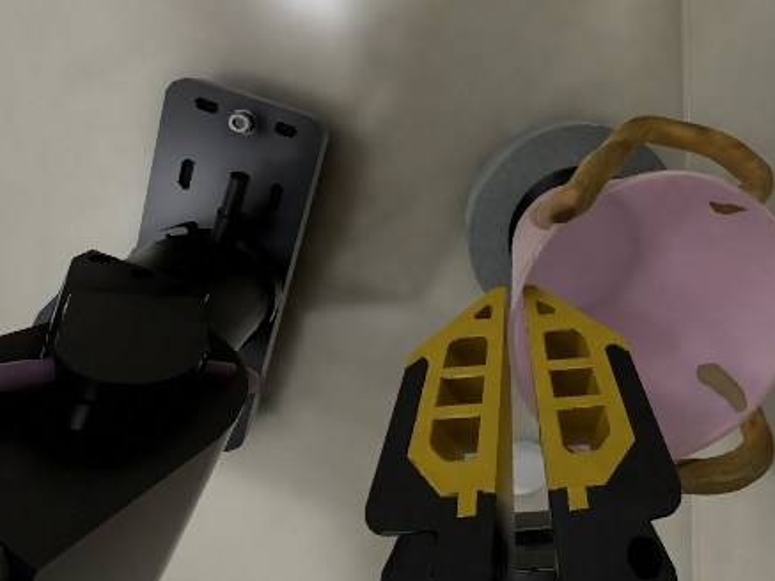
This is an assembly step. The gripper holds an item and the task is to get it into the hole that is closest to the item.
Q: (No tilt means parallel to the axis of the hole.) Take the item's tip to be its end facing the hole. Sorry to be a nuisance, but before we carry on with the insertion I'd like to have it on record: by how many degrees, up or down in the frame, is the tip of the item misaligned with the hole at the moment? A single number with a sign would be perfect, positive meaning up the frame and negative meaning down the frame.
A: -4.8°
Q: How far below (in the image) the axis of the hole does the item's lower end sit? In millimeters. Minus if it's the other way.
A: 4.2
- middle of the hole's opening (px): (578, 236)
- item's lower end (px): (576, 247)
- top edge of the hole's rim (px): (581, 165)
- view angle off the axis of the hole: 26.1°
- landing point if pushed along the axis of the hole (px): (573, 243)
